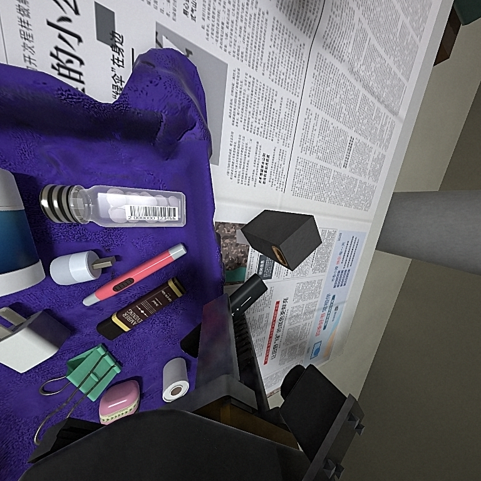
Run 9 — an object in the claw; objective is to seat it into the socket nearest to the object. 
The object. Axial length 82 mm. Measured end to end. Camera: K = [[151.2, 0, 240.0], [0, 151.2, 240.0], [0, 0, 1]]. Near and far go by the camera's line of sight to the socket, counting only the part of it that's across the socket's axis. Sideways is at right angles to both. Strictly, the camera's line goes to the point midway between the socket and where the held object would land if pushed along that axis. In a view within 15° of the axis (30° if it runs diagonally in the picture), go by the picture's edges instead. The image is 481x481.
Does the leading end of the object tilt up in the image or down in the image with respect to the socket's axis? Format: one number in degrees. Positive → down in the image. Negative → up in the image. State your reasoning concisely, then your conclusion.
Leading end at [261, 281]
50 mm back along its center line: [219, 320]
If it were straight, that would be at [219, 320]
The difference has a component of 0.2 px down in the image
At about 1.23 px/mm, that's 0.2 / 1.23 = 0.2 mm
Its rear end leans asin(0.2 / 50) = 0° that way
Answer: 0

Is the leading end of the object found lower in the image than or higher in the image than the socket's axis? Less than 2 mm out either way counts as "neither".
lower
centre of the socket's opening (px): [279, 256]
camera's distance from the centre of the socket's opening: 15.5 cm
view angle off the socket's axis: 71°
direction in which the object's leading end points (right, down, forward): [0.75, -0.62, 0.20]
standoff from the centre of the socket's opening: 30.1 mm
